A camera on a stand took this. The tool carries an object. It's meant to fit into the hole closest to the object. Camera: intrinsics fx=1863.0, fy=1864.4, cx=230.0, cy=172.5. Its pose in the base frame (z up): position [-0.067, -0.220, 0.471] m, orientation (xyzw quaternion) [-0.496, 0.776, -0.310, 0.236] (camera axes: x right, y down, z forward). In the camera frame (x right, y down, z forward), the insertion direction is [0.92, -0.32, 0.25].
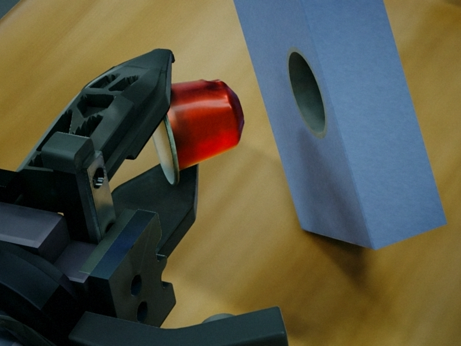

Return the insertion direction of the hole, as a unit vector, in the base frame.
[0.00, -1.00, 0.00]
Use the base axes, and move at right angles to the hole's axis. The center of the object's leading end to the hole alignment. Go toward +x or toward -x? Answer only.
-x
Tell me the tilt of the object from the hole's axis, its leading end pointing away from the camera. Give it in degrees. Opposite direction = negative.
-5
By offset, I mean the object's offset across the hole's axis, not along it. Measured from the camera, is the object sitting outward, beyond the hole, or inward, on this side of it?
Outward
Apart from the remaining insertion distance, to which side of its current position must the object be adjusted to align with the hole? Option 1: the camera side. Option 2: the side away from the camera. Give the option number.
1
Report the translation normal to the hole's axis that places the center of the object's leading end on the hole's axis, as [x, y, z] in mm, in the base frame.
[-10.1, 0.0, 7.4]
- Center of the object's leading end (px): (239, 109)
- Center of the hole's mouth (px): (306, 92)
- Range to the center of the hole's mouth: 59.9 cm
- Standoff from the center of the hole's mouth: 19.6 mm
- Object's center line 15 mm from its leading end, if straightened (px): (196, 124)
